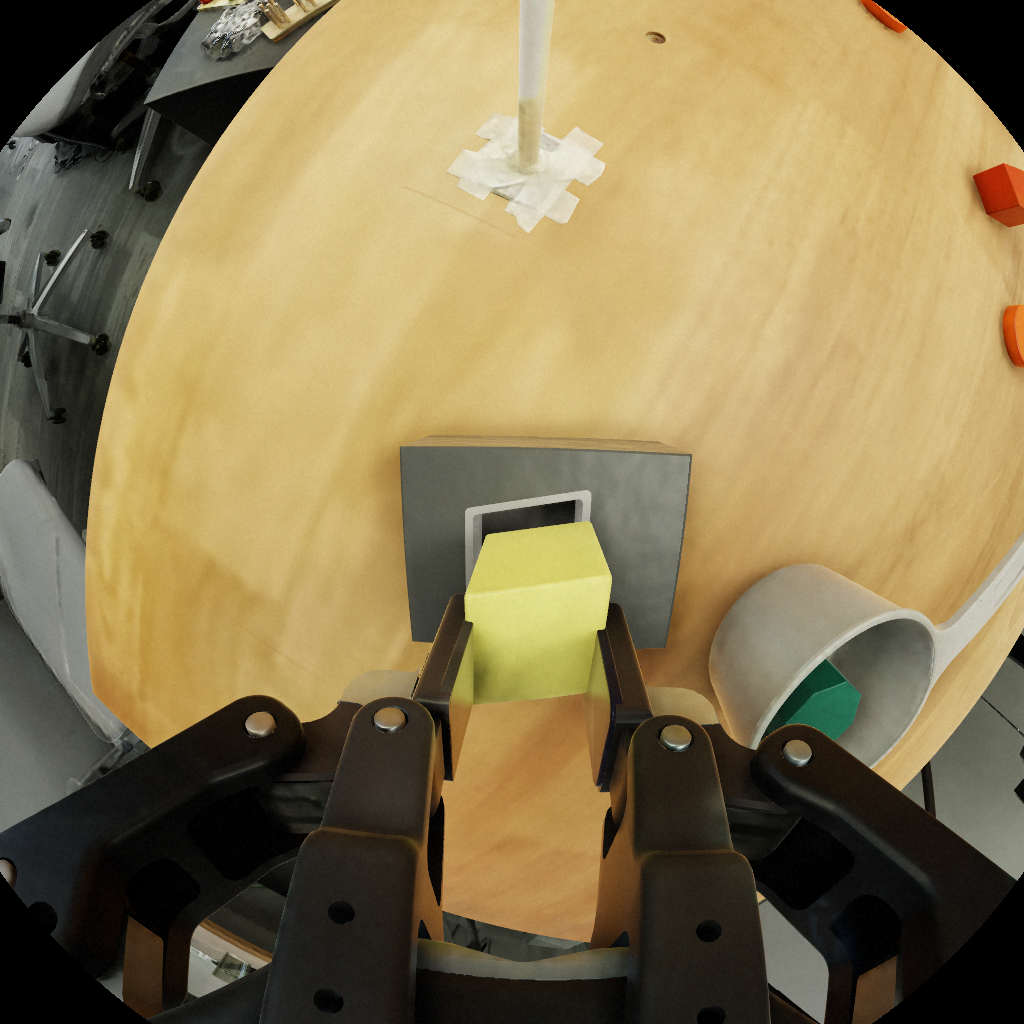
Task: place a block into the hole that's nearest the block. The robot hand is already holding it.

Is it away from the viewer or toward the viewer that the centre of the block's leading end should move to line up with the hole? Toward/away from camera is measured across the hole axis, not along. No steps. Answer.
Toward
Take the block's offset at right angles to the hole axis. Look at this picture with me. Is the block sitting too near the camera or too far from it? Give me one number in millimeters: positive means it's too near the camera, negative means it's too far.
-2.9 mm
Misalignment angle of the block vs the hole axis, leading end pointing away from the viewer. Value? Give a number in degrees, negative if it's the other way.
-3
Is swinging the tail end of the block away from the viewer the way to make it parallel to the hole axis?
No
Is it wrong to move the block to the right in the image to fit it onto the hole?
Yes
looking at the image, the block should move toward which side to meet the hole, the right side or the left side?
the left side
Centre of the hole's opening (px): [525, 559]
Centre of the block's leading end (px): [536, 575]
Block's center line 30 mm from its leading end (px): [535, 637]
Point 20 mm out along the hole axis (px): [523, 590]
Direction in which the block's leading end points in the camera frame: [0.06, -0.30, 0.95]
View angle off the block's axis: 26°
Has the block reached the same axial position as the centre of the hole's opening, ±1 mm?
No
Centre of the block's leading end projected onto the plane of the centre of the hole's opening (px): [536, 569]
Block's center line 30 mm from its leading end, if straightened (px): [536, 631]
